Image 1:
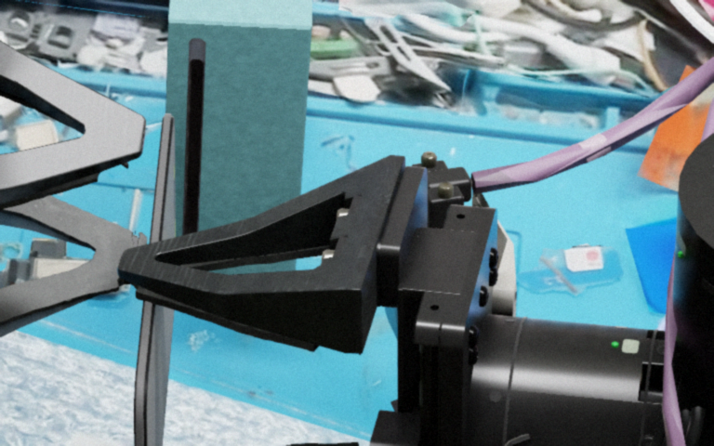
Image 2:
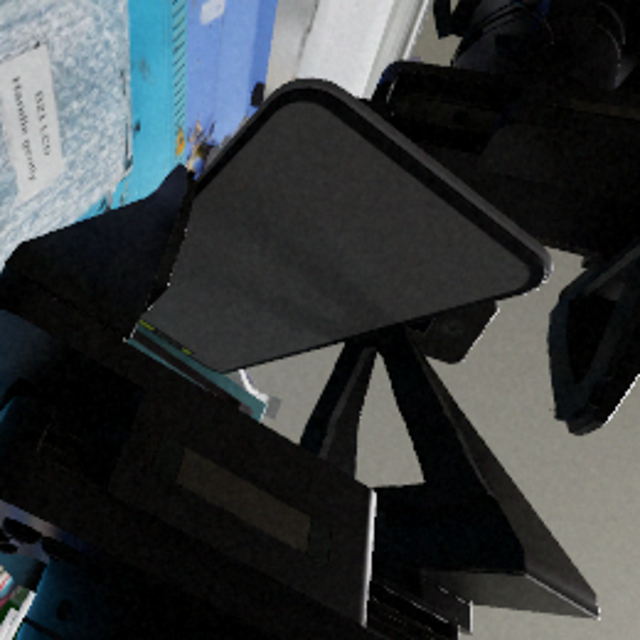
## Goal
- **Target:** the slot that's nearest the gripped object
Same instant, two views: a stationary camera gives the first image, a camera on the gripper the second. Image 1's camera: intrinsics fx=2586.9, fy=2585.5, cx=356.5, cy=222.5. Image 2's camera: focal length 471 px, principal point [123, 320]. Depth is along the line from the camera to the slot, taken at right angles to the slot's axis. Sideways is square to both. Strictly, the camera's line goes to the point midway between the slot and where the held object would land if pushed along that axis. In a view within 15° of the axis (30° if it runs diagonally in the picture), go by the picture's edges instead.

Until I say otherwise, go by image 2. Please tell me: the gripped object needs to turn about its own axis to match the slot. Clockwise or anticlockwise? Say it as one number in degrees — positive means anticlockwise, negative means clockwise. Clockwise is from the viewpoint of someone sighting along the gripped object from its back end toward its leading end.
-2
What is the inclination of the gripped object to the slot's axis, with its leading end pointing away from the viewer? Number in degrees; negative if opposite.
-1
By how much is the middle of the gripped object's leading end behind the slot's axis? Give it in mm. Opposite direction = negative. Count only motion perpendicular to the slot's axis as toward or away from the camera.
-2.4
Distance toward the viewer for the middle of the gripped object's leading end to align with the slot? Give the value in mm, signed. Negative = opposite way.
-2.4
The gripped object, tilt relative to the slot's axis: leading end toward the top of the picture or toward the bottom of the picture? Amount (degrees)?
0 deg
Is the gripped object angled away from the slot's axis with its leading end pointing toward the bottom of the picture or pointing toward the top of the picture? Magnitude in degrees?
0 deg
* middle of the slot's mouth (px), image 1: [193, 158]
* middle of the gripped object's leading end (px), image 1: [170, 198]
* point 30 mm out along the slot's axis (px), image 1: [189, 213]
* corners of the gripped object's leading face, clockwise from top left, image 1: [163, 114], [175, 115], [176, 278], [165, 278]
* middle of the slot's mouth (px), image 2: [178, 364]
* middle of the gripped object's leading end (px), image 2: [159, 334]
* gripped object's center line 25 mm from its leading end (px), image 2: [182, 322]
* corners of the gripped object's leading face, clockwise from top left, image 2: [106, 296], [213, 366], [210, 372], [103, 302]
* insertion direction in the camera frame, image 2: [-0.29, 0.24, 0.92]
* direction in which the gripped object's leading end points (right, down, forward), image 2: [-0.31, 0.24, 0.92]
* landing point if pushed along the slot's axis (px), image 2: [159, 335]
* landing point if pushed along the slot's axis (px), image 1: [170, 197]
